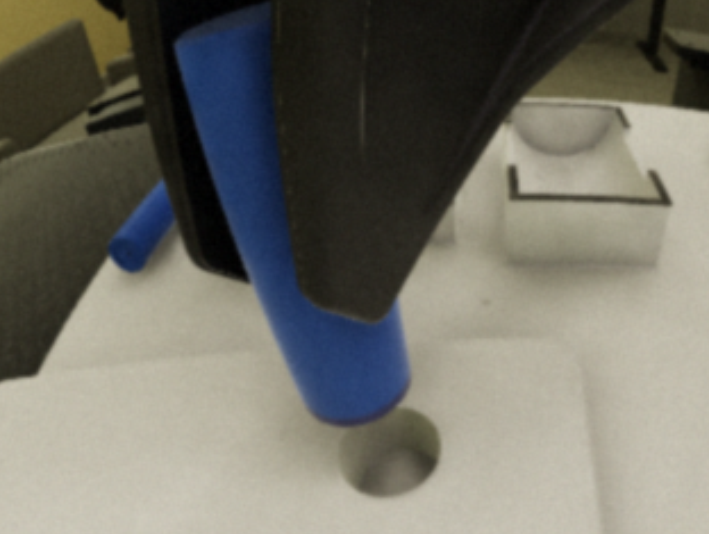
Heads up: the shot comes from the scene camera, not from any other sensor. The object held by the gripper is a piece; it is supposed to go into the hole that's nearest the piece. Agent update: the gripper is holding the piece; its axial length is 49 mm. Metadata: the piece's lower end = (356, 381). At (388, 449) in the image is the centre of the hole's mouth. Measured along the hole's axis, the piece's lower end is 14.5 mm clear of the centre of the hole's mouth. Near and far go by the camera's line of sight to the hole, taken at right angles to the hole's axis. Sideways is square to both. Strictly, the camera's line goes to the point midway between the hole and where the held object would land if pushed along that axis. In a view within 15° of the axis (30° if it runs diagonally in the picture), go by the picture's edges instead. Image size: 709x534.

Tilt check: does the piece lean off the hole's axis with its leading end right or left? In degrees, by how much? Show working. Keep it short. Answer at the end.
Leading end at (356, 381)
30 mm back along its center line: (303, 193)
If it were straight, that would be at (298, 195)
The difference has a component of 5.6 px right
At about 9.87 px/mm, that's 5.6 / 9.87 = 0.6 mm
Its back end leans asin(0.6 / 30) = 1° that way, so its leading end points left
Final answer: Left, 1°
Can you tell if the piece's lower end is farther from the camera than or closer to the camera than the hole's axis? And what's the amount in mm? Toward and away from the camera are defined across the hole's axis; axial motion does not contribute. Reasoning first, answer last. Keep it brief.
Leading end at (356, 381), hole at (388, 449)
Gap along the axis ≈ 14.5 mm
Pushed straight in, it lands at (376, 438)
Its miss has a component of 14.1 px farther from the camera
Scale that way ≈ 5.11 px/mm
Offset = 14.1 / 5.11 = 2.8 mm
Final answer: Farther, 2.8 mm
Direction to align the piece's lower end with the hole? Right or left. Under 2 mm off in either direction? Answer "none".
none
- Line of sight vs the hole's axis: 34°
